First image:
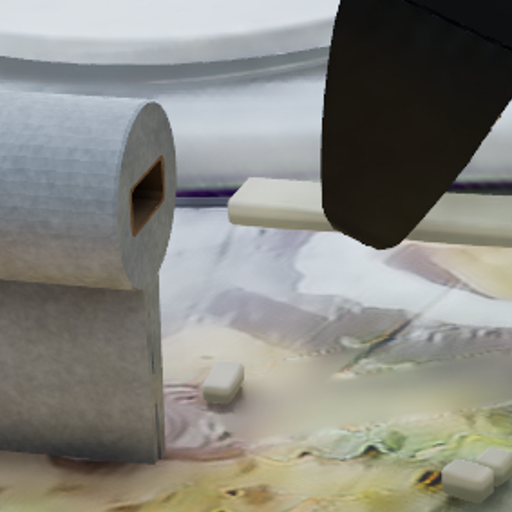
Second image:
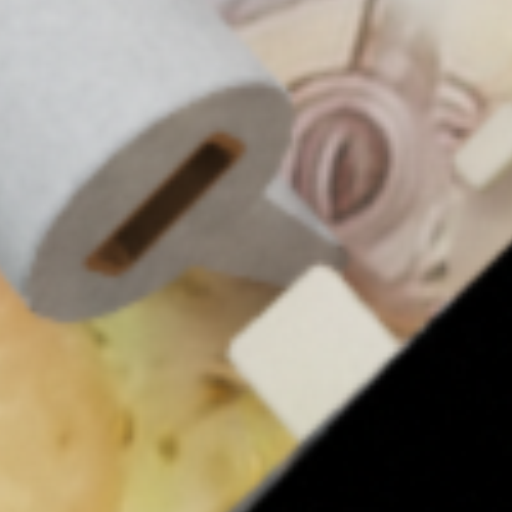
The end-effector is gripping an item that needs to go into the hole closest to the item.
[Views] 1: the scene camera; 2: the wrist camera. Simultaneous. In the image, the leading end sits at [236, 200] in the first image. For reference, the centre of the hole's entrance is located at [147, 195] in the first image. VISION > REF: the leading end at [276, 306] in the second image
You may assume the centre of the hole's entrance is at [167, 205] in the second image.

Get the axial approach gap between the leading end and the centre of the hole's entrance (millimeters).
14.0 mm
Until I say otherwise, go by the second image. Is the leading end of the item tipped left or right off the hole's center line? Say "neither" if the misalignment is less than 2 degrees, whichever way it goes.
neither
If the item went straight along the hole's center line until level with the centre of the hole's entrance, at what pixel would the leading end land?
[181, 193]
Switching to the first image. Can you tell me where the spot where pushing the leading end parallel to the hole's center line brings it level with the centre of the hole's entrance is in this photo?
[151, 194]
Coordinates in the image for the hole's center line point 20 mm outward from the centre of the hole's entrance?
[271, 204]
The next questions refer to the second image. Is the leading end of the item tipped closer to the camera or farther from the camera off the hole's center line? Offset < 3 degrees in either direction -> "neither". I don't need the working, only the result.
neither
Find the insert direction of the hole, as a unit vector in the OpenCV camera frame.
[-0.63, -0.63, 0.45]
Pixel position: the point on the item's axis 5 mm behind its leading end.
[311, 349]
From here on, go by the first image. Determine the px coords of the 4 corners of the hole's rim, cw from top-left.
[161, 157], [163, 198], [134, 234], [131, 191]
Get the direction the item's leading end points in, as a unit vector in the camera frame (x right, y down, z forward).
[-0.95, -0.09, 0.31]
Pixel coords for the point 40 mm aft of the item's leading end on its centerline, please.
[491, 220]
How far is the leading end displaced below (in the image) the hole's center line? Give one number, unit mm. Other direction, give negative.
-0.3
